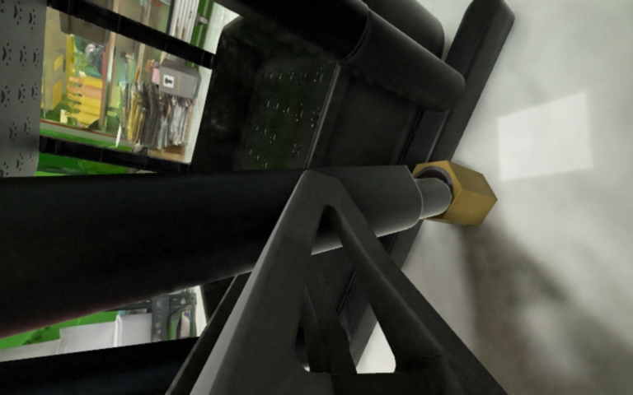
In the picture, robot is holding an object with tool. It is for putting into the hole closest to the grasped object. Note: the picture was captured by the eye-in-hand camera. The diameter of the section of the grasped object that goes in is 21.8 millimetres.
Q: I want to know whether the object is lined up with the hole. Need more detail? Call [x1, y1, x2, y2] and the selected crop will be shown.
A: [330, 120, 490, 280]
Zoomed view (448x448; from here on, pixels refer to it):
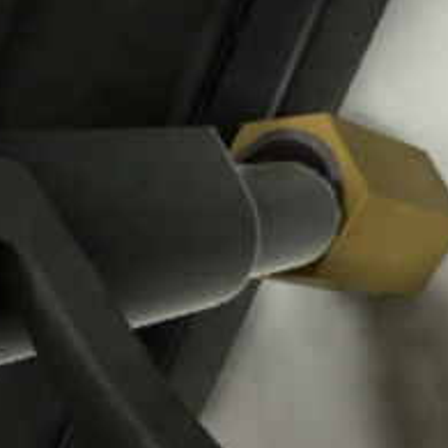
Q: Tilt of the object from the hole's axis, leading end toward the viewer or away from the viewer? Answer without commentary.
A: Away
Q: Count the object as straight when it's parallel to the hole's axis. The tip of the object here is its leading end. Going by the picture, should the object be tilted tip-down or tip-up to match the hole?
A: tip-down
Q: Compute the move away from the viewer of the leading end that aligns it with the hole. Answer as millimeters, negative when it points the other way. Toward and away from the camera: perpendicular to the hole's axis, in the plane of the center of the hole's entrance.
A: 10.3
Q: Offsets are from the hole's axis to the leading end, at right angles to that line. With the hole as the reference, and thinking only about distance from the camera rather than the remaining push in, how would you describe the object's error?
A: Closer to the camera than the target
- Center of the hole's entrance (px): (276, 196)
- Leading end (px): (289, 213)
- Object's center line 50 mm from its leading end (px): (130, 239)
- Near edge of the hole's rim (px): (329, 209)
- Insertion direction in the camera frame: [0.83, 0.15, 0.54]
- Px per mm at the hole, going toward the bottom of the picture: 4.5
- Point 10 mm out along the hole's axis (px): (248, 188)
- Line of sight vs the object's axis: 30 degrees
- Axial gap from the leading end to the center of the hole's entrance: 8.8 mm
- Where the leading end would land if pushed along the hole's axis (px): (313, 219)
